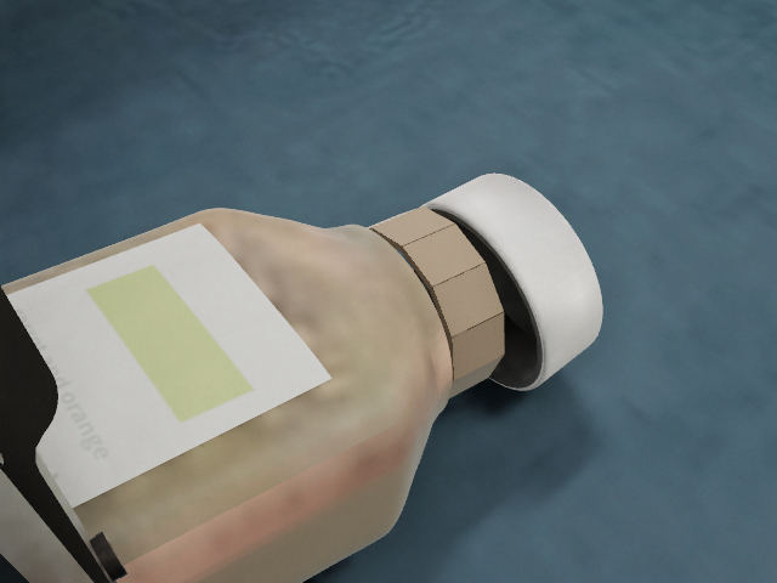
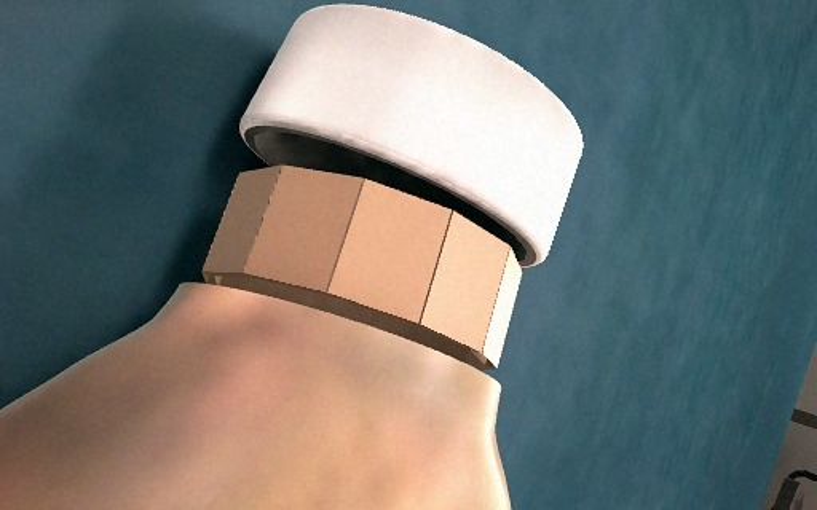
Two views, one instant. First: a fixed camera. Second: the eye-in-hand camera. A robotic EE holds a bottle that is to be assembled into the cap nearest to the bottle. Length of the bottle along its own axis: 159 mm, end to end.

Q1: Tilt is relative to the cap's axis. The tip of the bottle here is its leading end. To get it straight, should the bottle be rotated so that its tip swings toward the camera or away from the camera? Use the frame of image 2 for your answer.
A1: Toward the camera

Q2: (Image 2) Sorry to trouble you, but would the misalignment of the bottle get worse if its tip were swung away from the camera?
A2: Yes

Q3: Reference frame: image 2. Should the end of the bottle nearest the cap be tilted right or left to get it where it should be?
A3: right

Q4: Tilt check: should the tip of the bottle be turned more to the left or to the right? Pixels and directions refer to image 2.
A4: right

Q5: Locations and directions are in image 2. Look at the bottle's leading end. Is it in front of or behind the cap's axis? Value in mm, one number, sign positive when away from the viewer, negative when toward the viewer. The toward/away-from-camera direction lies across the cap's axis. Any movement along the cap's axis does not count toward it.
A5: -3.9

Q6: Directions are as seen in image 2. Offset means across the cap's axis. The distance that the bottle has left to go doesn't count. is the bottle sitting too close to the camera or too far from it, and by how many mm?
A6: too close to the camera, 3.9 mm

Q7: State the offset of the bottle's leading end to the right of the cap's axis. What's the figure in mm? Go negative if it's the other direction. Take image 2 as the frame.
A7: 0.2
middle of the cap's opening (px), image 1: [471, 300]
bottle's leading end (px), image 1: [443, 294]
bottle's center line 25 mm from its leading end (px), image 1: [334, 345]
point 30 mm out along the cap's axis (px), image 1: [346, 380]
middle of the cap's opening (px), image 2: [389, 203]
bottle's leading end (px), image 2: [378, 233]
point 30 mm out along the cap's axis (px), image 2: [292, 425]
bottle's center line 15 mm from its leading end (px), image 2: [340, 351]
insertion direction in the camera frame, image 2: [0.39, -0.91, 0.14]
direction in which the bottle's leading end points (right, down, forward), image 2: [0.28, -0.93, 0.25]
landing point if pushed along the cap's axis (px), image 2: [393, 198]
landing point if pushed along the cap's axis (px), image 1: [462, 283]

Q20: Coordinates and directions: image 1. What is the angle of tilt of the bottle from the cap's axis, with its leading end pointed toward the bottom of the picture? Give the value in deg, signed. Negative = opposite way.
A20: 5.7

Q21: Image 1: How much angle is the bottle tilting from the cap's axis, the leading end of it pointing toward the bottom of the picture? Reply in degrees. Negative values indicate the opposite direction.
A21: 5.7
